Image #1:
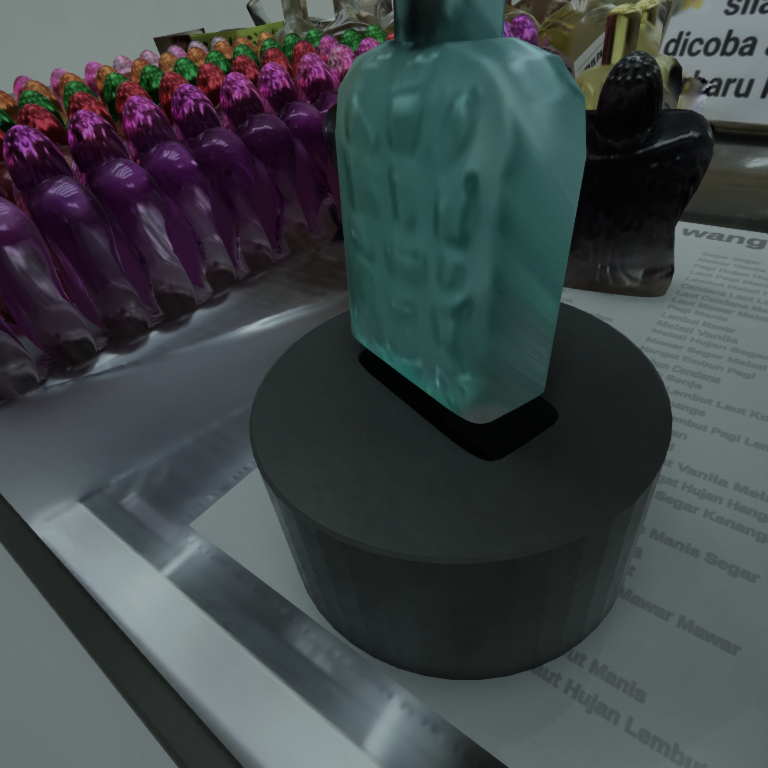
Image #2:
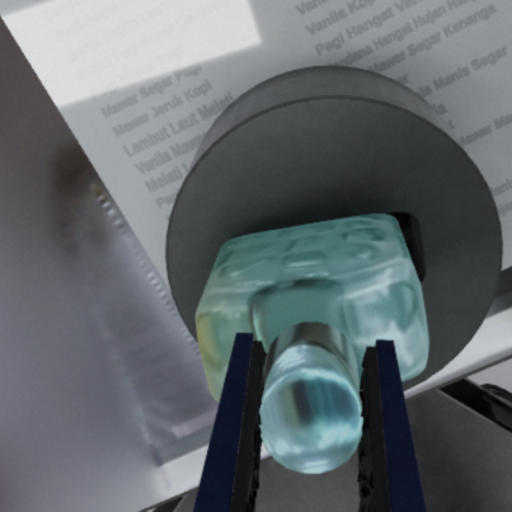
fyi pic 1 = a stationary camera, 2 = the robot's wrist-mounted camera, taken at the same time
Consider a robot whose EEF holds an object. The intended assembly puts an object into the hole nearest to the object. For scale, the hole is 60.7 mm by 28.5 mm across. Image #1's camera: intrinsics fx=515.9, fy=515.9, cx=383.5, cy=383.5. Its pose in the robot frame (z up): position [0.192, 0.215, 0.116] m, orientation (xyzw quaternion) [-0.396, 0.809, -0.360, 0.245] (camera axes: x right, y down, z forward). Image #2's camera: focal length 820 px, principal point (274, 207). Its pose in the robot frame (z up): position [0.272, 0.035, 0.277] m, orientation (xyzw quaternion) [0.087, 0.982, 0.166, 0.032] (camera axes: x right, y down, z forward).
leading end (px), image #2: (313, 262)
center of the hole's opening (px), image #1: (448, 382)
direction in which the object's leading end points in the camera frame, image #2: [0.05, -0.25, 0.97]
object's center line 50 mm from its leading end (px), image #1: (444, 180)

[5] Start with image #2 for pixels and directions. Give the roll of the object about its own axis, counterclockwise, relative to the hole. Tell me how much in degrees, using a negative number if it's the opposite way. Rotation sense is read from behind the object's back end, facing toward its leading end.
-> 0

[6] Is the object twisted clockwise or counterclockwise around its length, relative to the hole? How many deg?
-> 0 deg
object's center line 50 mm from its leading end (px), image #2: (312, 320)
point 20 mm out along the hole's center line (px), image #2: (335, 287)
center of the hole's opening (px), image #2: (332, 261)
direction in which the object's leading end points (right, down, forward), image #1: [0.04, 0.81, 0.58]
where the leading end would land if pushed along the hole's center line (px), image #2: (312, 259)
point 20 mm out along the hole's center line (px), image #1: (445, 322)
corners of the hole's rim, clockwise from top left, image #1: (349, 357), (421, 322), (569, 414), (486, 469)

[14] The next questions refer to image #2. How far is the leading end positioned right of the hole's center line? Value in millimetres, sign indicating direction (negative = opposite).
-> -6.6

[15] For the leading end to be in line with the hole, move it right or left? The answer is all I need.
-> right

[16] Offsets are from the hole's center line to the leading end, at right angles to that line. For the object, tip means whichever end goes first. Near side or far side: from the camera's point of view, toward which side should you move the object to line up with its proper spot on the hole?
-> Far side

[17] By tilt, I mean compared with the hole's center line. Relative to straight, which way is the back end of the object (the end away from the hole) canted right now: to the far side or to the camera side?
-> Camera side

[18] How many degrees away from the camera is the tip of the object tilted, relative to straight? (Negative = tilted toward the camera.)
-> 5°
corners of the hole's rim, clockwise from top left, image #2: (235, 237), (417, 207), (428, 286), (252, 313)
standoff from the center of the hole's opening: 2.9 mm
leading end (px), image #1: (439, 361)

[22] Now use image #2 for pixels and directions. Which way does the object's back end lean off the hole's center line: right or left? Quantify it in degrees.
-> left, 1 deg
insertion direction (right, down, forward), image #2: [0.03, -0.33, 0.94]
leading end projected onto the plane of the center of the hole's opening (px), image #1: (439, 369)

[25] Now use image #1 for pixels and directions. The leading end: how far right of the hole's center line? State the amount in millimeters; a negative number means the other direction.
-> -2.3

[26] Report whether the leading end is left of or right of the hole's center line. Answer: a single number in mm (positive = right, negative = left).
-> -2.3
